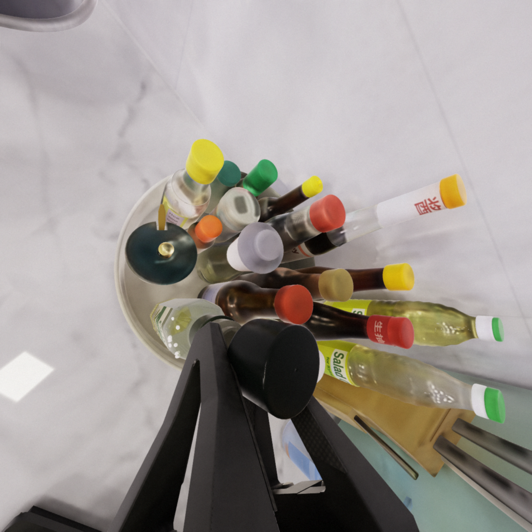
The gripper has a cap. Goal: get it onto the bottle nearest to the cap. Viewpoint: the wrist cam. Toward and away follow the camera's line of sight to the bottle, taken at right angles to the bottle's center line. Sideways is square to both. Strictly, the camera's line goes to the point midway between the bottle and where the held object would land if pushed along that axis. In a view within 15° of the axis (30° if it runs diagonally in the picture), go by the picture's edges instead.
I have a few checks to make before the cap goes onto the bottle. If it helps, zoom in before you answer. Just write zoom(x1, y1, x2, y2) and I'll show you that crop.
zoom(200, 270, 360, 430)
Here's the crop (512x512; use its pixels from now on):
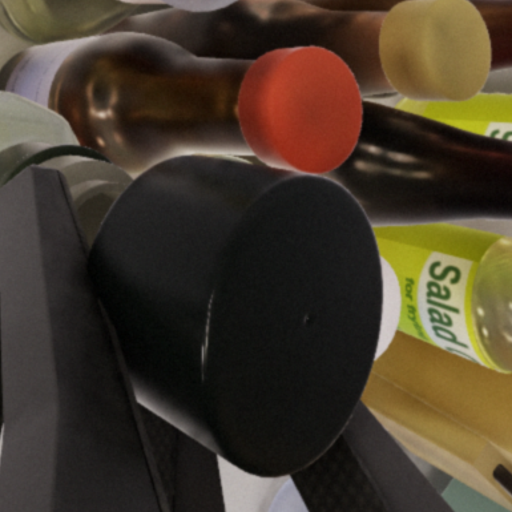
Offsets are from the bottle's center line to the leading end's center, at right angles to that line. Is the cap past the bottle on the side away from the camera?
No
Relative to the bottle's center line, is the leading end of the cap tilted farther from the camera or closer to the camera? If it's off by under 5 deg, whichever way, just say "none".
Closer
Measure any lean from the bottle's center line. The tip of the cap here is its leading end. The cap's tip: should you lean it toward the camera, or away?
away
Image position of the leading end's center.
(179, 270)
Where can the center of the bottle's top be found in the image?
(108, 241)
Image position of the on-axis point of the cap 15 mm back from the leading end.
(261, 301)
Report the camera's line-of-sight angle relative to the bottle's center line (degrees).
27
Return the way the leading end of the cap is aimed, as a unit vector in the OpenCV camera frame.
[-0.67, 0.08, 0.73]
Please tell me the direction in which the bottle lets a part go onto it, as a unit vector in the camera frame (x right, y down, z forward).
[-0.54, 0.13, 0.83]
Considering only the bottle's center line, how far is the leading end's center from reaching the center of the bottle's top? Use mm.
26.2 mm
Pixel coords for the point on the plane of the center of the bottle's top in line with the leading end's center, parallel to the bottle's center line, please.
(101, 233)
